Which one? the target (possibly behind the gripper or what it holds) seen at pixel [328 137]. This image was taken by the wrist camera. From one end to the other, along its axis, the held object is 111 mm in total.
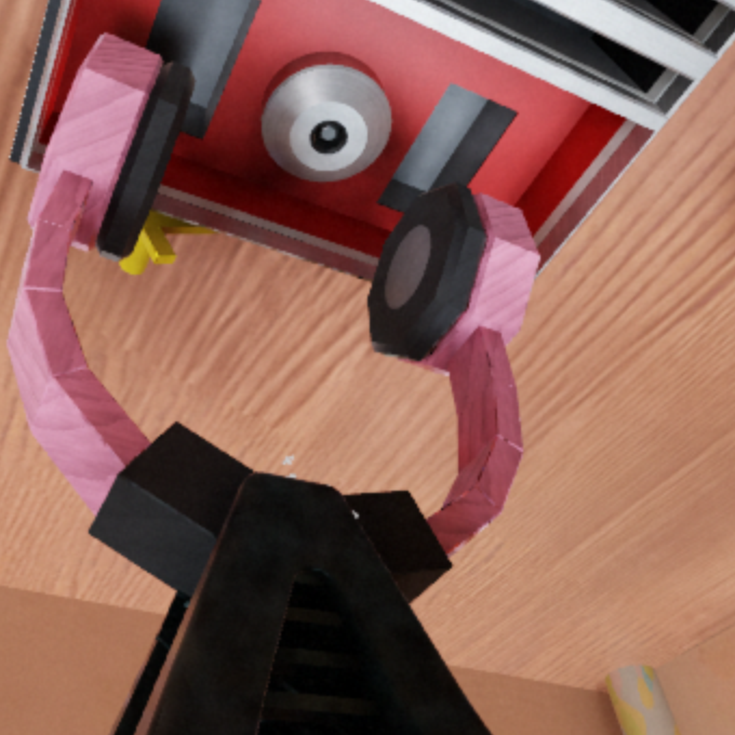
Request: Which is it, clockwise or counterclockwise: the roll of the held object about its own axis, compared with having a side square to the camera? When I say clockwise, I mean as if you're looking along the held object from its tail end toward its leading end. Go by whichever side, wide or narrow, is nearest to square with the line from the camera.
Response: Clockwise
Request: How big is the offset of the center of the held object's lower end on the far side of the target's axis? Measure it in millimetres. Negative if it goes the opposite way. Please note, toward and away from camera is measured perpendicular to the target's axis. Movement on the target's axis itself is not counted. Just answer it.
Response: -1.8
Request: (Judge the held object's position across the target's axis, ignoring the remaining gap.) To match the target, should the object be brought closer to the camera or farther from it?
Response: Farther
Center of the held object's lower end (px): (292, 172)
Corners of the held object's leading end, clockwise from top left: (102, 53), (488, 215), (447, 269), (79, 126)
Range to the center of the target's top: 20.6 cm
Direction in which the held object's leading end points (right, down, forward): [0.02, -0.61, 0.79]
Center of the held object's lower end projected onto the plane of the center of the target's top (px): (289, 137)
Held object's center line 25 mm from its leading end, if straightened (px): (297, 228)
